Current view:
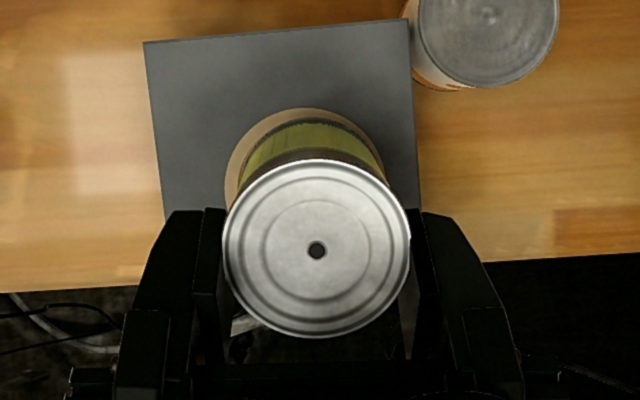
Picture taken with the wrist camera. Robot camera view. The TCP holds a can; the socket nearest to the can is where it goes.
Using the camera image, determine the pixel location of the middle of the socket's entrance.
(305, 189)

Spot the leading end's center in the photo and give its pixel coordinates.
(311, 185)

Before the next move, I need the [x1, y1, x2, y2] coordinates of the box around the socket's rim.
[237, 121, 373, 255]

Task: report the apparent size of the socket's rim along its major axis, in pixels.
136

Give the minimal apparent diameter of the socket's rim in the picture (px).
134

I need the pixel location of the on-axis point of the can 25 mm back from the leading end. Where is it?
(313, 207)

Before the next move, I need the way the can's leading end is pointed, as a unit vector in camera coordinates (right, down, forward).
[-0.03, -0.27, 0.96]

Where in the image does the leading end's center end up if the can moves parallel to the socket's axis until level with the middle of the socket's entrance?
(311, 181)

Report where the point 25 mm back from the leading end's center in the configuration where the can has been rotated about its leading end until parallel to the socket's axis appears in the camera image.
(312, 196)

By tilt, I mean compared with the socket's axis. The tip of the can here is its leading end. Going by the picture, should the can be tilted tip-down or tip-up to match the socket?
tip-down

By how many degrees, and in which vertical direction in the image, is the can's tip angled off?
7° up

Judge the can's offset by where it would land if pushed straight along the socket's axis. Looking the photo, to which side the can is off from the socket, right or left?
Right

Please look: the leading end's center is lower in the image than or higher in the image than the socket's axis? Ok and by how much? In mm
2.6 mm higher

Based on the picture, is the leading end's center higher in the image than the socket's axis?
Yes

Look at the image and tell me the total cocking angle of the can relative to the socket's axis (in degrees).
7
